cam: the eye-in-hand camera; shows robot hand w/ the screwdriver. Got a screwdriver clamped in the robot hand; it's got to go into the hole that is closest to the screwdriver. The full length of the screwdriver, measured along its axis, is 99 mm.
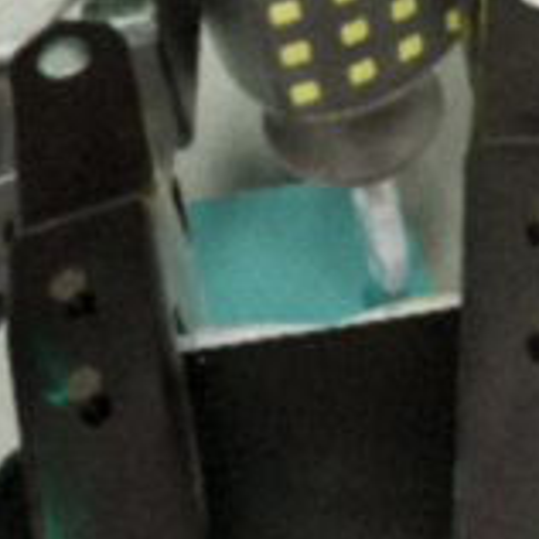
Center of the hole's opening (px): (388, 300)
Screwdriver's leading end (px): (394, 288)
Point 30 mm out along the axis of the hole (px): (404, 173)
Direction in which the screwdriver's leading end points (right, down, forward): [0.13, 0.71, 0.69]
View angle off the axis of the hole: 35 degrees
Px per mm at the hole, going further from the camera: 5.5
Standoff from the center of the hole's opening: 3.1 mm
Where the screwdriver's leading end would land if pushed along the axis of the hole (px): (393, 300)

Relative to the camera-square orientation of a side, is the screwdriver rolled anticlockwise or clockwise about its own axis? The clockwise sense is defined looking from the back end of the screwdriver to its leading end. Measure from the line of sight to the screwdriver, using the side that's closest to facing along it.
Anticlockwise

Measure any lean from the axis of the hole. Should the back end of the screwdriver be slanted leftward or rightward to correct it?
It should be slanted rightward.

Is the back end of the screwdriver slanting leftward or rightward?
It slants leftward.

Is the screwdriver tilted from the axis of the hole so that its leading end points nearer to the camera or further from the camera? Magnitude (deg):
Further, 4 degrees

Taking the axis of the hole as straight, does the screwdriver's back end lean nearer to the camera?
Yes
